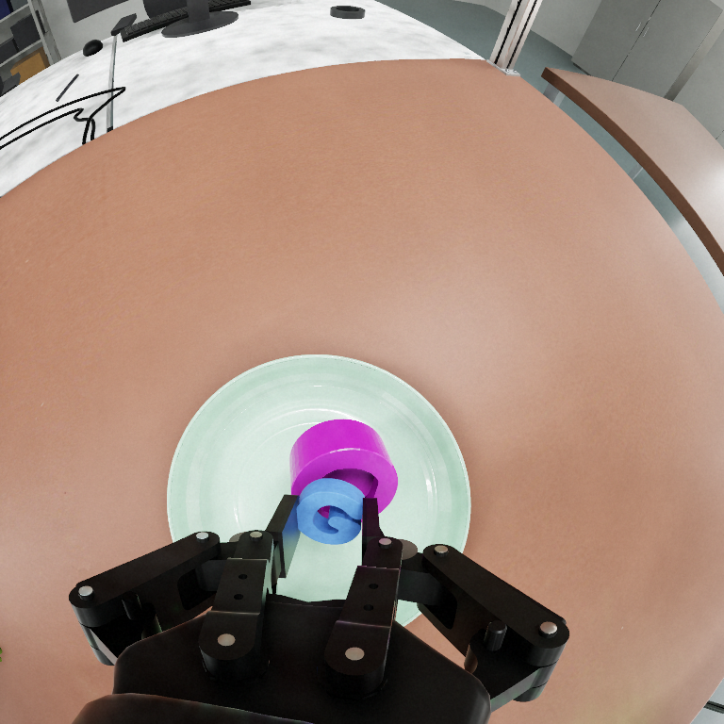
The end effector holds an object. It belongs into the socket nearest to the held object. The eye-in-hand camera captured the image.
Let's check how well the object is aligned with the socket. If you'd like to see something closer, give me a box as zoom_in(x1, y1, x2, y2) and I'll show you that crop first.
zoom_in(230, 420, 420, 610)
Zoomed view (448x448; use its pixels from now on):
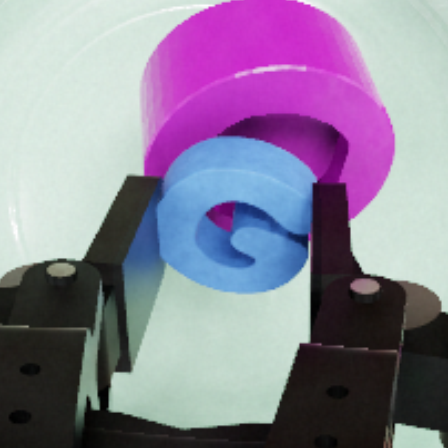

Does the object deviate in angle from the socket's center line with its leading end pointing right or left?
Right

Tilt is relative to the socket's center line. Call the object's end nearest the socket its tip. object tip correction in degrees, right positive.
-10.3

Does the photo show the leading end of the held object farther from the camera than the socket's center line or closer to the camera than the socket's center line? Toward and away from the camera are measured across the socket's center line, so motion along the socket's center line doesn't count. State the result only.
Closer

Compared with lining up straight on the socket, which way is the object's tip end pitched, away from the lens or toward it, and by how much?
Away from the lens, 11.3°
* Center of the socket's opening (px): (272, 169)
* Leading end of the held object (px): (238, 197)
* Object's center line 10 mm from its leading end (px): (235, 227)
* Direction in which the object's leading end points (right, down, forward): [0.00, -0.22, 0.97]
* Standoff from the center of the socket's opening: 8 mm
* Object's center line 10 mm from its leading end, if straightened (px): (245, 233)
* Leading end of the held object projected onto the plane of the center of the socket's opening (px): (234, 172)
